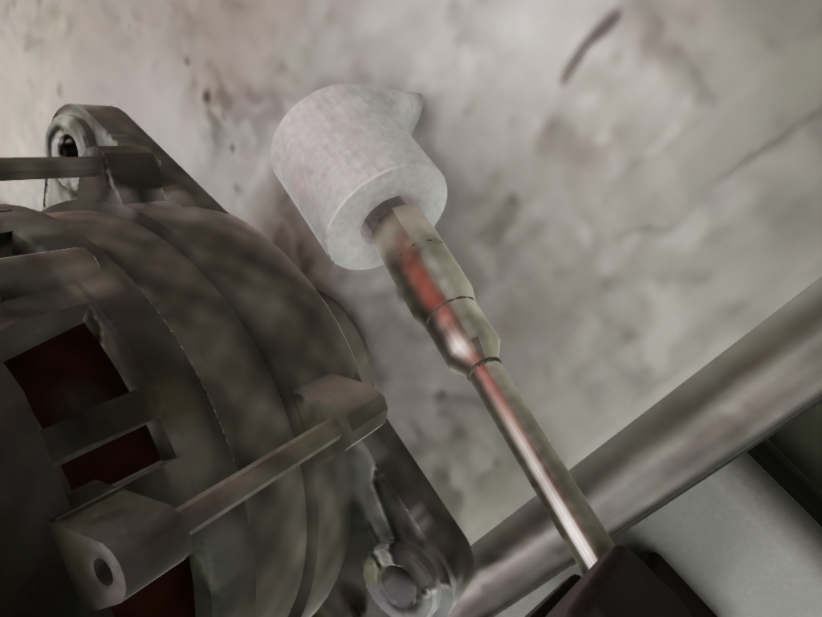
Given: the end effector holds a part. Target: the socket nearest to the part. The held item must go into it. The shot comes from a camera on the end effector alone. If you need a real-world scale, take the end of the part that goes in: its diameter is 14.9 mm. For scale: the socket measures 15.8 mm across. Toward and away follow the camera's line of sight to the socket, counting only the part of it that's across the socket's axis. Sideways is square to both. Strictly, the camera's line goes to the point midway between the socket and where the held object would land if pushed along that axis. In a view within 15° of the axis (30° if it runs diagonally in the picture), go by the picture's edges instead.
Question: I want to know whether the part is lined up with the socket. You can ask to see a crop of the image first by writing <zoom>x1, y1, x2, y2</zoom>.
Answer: <zoom>280, 110, 550, 380</zoom>
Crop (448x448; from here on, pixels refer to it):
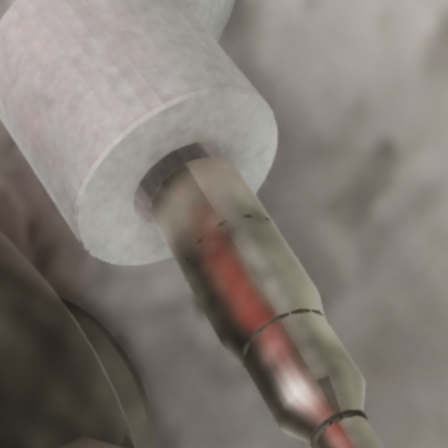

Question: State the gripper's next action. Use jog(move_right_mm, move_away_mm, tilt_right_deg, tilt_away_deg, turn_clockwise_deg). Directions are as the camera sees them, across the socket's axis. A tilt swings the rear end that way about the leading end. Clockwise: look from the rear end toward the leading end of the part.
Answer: jog(-0.8, -1.8, 4, 7, 0)
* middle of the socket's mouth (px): x=181, y=184
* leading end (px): x=194, y=193
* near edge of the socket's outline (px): x=161, y=158
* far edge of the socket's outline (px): x=198, y=208
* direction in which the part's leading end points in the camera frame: [-0.41, -0.72, 0.56]
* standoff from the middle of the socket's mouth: 1.6 mm
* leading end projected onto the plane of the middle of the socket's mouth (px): x=189, y=186
